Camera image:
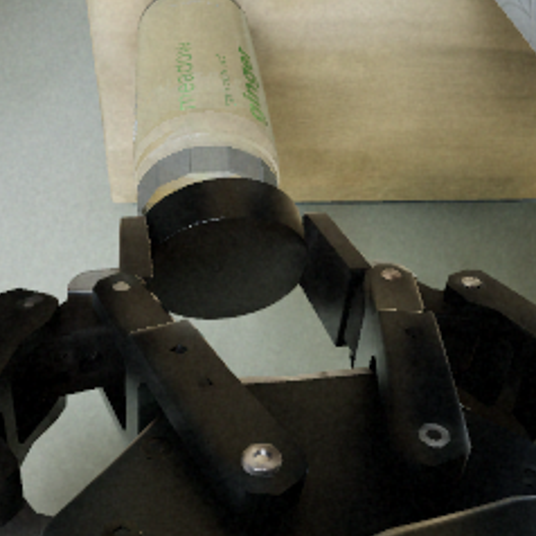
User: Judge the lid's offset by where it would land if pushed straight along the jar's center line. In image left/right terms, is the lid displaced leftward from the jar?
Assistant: No
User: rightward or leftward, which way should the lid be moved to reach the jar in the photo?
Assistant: leftward
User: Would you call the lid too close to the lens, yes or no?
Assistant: No
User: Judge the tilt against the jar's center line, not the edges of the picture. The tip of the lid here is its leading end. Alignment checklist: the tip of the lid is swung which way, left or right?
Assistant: left
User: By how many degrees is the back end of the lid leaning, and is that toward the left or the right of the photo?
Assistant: 4°, toward the right.
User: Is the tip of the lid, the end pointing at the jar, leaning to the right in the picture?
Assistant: No
